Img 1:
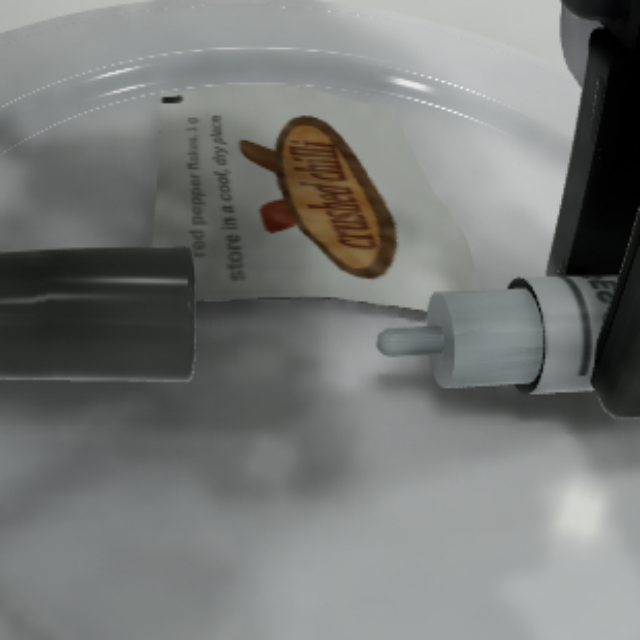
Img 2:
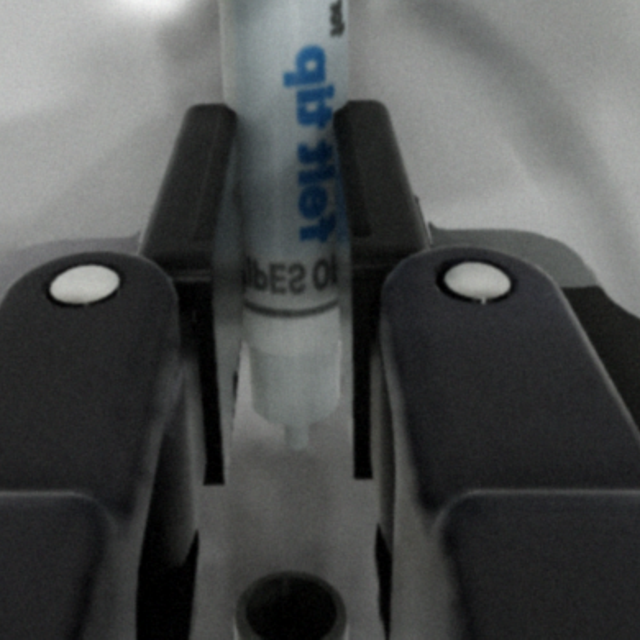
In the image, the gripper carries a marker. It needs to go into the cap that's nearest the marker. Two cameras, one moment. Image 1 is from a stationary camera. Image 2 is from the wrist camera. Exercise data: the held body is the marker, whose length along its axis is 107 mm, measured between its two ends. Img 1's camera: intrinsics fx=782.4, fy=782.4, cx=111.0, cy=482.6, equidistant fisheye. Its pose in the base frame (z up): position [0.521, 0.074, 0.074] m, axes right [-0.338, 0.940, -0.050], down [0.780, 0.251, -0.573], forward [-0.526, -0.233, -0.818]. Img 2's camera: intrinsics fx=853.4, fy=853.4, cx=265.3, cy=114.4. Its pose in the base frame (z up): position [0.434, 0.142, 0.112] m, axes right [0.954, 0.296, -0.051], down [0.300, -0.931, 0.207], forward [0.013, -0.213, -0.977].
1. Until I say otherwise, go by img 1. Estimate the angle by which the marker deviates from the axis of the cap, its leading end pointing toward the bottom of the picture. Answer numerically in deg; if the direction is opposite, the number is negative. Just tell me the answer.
6
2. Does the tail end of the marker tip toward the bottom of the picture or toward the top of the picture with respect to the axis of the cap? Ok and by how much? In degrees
Up, 6 degrees
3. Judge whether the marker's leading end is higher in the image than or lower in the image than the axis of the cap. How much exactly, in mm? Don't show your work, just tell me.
Lower, 2.9 mm
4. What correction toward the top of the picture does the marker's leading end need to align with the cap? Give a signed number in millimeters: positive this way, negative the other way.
2.9
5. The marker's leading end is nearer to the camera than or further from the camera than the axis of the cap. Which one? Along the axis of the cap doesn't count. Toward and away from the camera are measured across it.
Further
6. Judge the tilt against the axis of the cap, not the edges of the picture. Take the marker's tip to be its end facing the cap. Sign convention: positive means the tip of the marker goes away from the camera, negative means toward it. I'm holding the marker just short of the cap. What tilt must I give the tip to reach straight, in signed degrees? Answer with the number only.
-4
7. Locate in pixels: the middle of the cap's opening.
(192, 313)
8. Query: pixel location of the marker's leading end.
(376, 343)
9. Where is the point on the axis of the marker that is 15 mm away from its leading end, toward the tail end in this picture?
(495, 337)
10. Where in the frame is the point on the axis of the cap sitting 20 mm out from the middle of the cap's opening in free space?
(368, 318)
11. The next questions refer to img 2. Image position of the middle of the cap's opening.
(291, 610)
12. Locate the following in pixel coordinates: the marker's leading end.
(296, 447)
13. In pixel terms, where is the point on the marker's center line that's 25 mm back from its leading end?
(291, 277)
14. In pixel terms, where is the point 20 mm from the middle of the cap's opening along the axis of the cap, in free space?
(290, 474)
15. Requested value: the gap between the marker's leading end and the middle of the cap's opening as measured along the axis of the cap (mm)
21.5 mm
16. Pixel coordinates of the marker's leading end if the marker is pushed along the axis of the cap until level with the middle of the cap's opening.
(296, 590)
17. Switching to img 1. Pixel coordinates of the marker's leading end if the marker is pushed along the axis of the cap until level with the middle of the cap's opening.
(191, 339)
